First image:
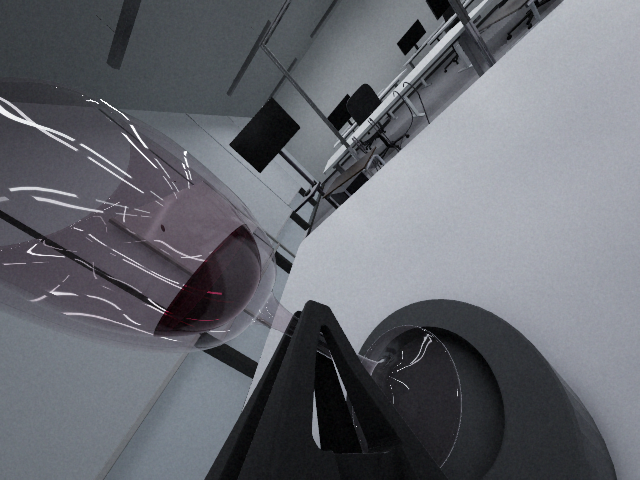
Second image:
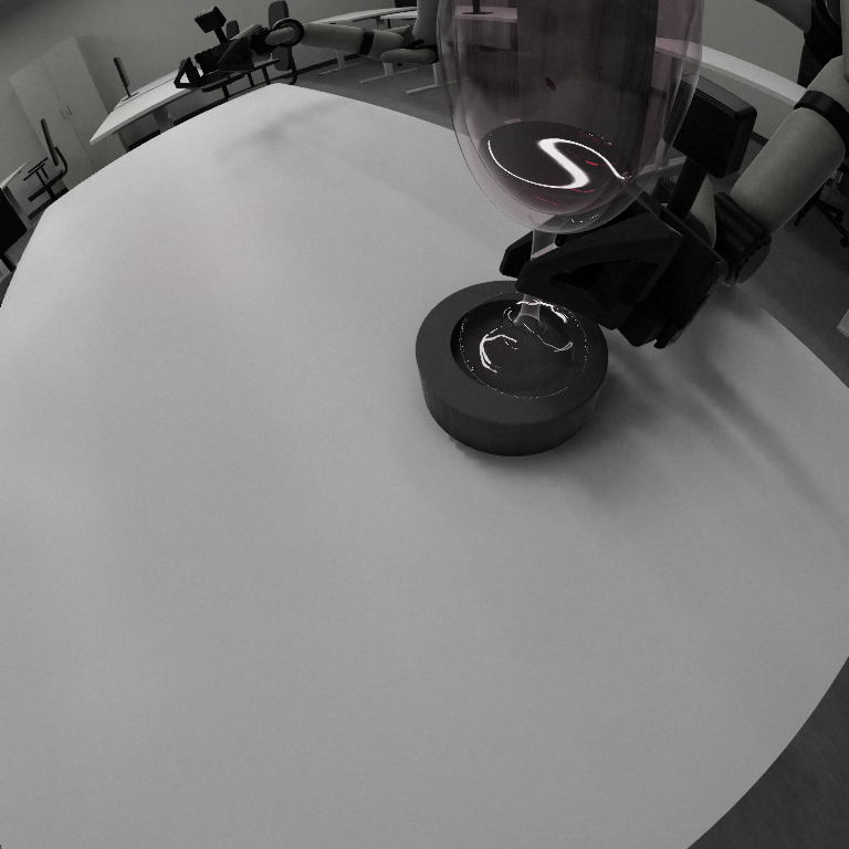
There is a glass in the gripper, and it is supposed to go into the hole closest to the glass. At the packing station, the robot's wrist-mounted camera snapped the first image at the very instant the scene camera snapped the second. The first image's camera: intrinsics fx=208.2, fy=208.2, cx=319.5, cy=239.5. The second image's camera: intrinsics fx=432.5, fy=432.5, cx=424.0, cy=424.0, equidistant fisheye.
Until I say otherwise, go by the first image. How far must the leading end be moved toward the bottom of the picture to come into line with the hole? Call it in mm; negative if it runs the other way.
-7.1
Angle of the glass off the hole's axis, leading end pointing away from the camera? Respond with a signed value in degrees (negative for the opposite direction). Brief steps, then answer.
If it were straight, the glass would be seen about 39° from end-on
It's seen about 45° from end-on
Its rear end leans 45 - 39 = 6° further from the camera, so its leading end points nearer to the camera
=> -6
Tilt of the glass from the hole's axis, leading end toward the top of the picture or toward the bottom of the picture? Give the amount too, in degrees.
4° up
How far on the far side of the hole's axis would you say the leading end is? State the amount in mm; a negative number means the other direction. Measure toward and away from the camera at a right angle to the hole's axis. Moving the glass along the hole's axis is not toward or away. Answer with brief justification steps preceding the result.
The first image: leading end at [398, 388], hole at [421, 389]
The second image: leading end at [523, 342], hole at [512, 341]
Let g be the gap along the axis, d the offset away from the first image's camera, and s the offset downward in the first image
s ≈ 7.1 mm
In the first image it looks 9.7 mm out along the axis: 0.57 g + 0.82 d - 0.03 s = 9.7
In the second image it looks -0.5 mm out along the axis: 0.68 g - 0.73 d - 0.06 s = -0.5
Solving: g = 7.4 mm, d = 7.0 mm
=> 7.0
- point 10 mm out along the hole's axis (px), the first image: [410, 381]
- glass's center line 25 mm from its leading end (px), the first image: [365, 369]
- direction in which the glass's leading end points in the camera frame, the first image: [0.80, 0.57, 0.20]
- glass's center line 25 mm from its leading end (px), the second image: [529, 315]
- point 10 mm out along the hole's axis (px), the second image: [513, 329]
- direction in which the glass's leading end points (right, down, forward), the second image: [0.07, 0.42, 0.90]
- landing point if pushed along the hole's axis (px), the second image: [523, 351]
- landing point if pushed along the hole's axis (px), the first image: [406, 394]
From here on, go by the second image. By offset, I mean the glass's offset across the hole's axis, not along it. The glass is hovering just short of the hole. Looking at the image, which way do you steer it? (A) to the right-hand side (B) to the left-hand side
B
